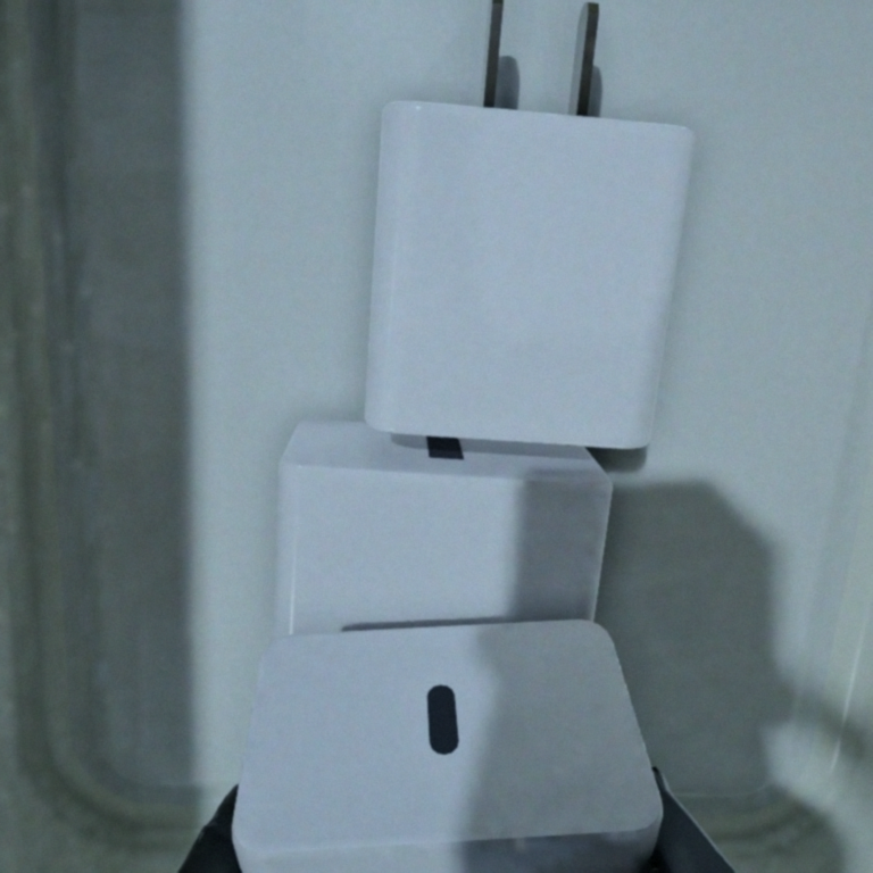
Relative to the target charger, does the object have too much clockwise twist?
No.
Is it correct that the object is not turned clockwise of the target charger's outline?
Yes
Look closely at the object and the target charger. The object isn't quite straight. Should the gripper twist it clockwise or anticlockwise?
clockwise
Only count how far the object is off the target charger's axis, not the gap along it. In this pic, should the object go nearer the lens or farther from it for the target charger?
Nearer
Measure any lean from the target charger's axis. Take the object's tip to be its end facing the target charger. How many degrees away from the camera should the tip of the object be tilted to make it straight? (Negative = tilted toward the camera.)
18°
